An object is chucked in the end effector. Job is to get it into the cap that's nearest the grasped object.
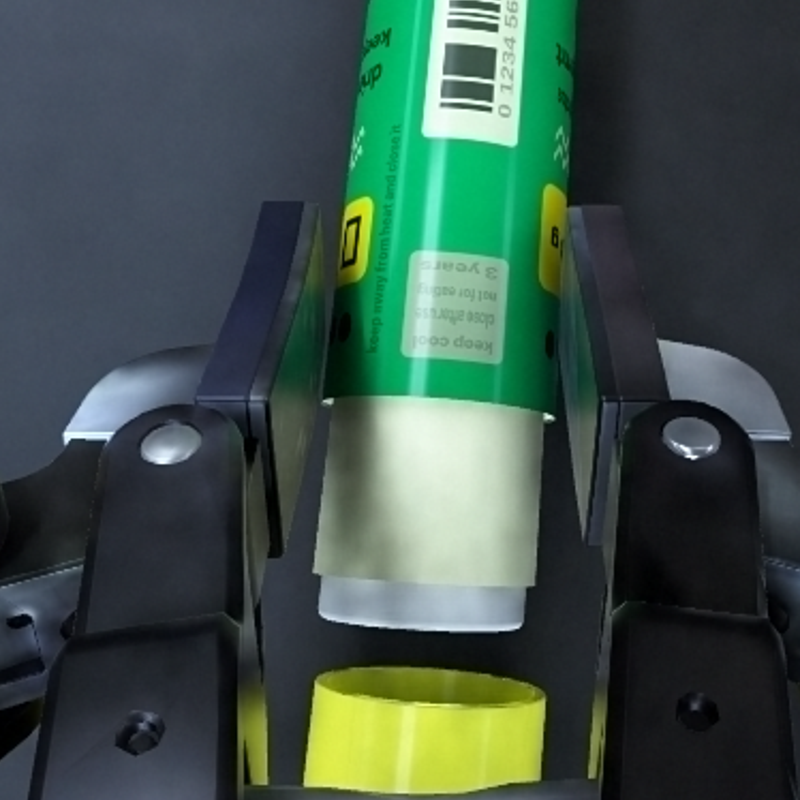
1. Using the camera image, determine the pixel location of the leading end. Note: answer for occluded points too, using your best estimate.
[421, 622]

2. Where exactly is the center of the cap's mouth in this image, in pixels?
[431, 685]

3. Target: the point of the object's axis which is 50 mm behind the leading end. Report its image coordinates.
[454, 225]

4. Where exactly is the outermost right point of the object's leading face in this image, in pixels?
[523, 628]

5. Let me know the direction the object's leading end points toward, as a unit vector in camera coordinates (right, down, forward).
[-0.06, 0.95, -0.31]

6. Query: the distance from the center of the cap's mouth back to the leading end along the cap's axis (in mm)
9.4 mm

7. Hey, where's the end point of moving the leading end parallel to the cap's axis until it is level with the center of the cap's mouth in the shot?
[412, 706]

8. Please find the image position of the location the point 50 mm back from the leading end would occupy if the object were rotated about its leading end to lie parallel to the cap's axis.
[459, 223]

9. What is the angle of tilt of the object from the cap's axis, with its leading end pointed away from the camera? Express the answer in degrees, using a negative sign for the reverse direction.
-2

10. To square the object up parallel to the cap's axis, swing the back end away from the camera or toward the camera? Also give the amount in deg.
Toward, 2°

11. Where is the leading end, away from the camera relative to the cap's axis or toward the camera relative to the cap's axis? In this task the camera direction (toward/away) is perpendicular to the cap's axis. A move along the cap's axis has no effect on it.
Toward

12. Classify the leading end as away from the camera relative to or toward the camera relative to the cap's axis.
Toward

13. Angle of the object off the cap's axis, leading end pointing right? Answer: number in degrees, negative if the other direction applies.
1

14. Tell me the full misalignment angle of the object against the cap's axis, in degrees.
2°
